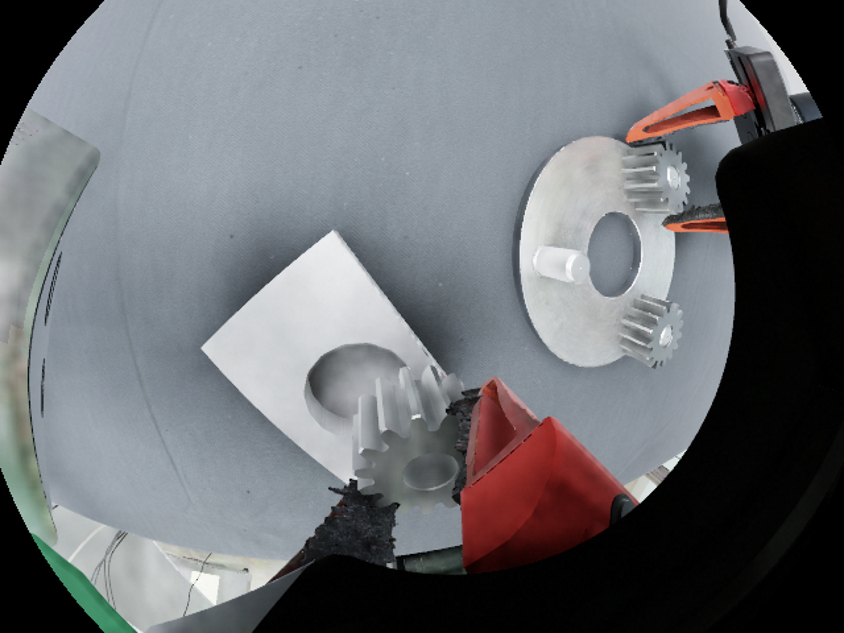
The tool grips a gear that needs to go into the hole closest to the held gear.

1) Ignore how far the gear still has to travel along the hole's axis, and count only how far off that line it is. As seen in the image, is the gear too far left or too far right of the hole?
Too far right
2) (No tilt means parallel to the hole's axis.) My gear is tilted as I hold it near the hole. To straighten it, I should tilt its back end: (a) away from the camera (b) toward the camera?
b
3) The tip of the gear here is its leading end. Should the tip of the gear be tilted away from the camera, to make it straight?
Yes
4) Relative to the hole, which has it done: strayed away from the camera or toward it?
away
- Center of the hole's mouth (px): [360, 395]
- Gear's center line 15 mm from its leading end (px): [424, 448]
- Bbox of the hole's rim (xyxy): [304, 343, 415, 439]
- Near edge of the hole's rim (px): [346, 343]
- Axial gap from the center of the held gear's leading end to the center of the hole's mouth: 19 mm
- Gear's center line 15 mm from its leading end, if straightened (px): [426, 446]
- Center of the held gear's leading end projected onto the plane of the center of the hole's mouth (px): [405, 392]
